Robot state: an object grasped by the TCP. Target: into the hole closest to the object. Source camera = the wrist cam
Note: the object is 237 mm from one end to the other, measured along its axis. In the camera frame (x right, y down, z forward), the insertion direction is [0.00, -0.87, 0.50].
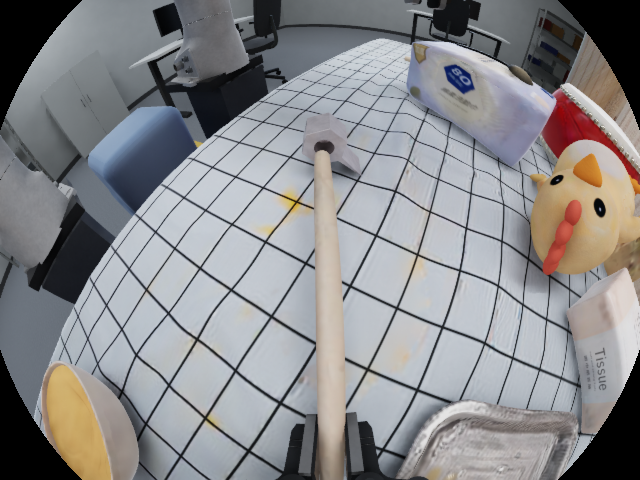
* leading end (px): [322, 155]
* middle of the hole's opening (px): [324, 148]
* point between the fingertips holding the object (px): [332, 432]
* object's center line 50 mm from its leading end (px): [323, 203]
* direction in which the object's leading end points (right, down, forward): [-0.02, -0.87, 0.49]
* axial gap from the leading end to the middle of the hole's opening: 14 mm
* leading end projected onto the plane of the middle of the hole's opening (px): [322, 144]
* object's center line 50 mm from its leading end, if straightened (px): [322, 203]
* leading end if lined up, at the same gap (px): [324, 158]

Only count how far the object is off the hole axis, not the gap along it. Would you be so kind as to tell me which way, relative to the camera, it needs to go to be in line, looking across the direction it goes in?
Away from the camera

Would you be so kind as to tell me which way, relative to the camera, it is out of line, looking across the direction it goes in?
Toward the camera

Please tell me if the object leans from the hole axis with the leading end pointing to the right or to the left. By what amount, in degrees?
left, 1 degree

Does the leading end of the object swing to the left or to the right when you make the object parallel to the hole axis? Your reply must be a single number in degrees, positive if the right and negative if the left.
1

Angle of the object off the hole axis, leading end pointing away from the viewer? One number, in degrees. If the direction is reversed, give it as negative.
0
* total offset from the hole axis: 4 mm
